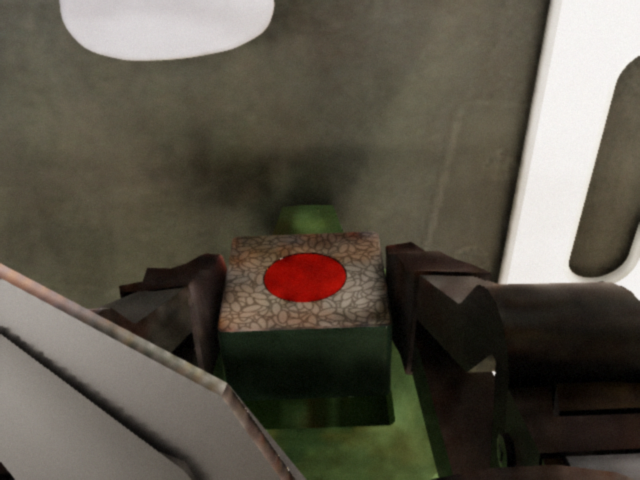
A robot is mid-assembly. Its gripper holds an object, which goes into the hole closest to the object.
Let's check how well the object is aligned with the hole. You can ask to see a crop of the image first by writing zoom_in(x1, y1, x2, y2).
zoom_in(150, 170, 440, 460)
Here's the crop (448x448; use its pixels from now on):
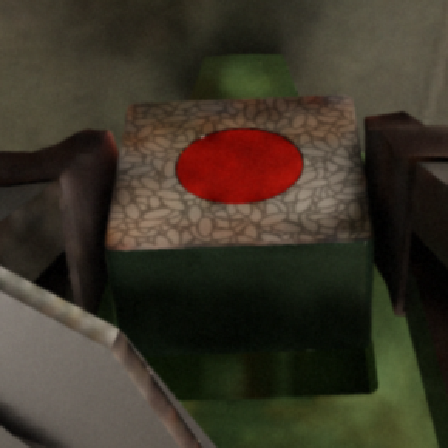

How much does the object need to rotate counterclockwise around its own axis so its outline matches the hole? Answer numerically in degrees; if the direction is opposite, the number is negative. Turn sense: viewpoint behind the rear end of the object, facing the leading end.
0

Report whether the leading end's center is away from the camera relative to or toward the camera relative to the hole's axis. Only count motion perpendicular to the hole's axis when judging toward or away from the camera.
Away

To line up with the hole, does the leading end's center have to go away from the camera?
No

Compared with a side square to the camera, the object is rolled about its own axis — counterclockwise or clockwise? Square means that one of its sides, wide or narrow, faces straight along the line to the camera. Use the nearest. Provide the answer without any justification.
Clockwise

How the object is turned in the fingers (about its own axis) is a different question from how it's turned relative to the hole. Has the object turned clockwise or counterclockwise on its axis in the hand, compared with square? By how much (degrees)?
Clockwise, 1°

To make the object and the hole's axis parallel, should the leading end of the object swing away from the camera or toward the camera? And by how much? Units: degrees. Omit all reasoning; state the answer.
Away, 4°

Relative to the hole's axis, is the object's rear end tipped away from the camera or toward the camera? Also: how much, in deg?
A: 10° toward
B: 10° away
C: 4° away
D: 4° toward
C

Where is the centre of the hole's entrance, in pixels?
(246,299)

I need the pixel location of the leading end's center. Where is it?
(245,270)

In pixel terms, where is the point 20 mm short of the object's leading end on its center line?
(239,166)

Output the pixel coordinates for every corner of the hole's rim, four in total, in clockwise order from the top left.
(134,220), (356,212), (379,393), (115,403)

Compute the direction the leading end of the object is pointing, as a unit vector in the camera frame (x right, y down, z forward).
[0.04, 0.84, 0.54]

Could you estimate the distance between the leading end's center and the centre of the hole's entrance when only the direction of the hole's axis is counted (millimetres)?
2 mm

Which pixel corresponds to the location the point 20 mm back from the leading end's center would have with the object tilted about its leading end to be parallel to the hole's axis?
(240,173)

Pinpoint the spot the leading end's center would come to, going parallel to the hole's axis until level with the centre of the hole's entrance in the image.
(246,279)
